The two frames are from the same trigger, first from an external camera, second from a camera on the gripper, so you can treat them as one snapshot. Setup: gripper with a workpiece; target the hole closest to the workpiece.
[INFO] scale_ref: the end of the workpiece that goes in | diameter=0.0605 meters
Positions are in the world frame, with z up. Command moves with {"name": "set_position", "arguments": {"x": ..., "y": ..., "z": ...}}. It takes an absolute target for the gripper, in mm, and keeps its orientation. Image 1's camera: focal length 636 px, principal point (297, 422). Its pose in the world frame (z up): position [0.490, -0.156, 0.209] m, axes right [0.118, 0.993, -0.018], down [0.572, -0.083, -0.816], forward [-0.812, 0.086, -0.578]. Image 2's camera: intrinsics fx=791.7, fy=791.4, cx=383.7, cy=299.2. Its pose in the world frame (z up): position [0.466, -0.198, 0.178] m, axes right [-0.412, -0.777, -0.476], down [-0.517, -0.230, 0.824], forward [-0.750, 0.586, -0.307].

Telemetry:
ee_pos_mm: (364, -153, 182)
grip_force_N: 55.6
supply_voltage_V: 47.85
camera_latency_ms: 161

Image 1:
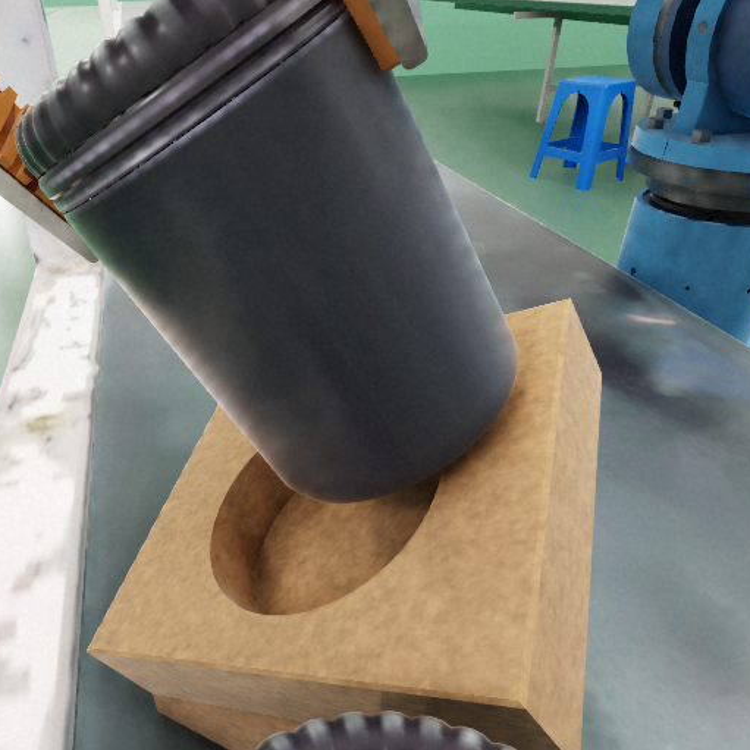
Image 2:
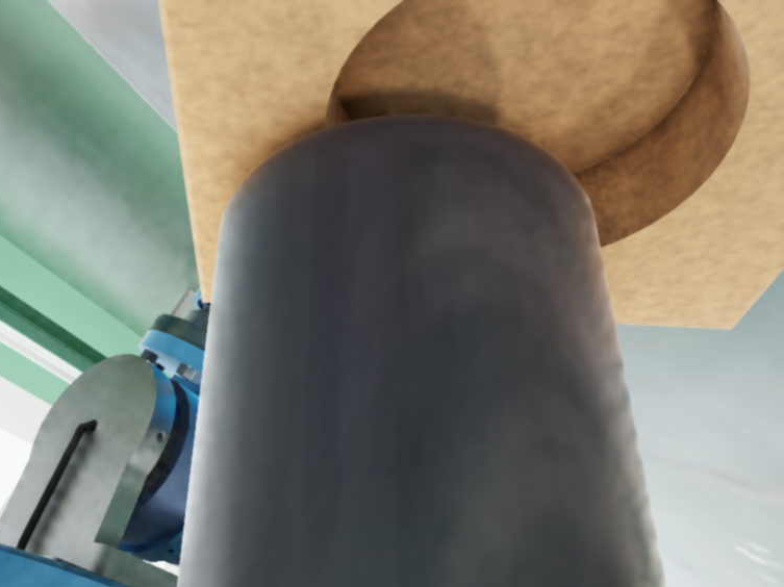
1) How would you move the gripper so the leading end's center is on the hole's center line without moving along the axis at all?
{"name": "set_position", "arguments": {"x": 373, "y": -173, "z": 169}}
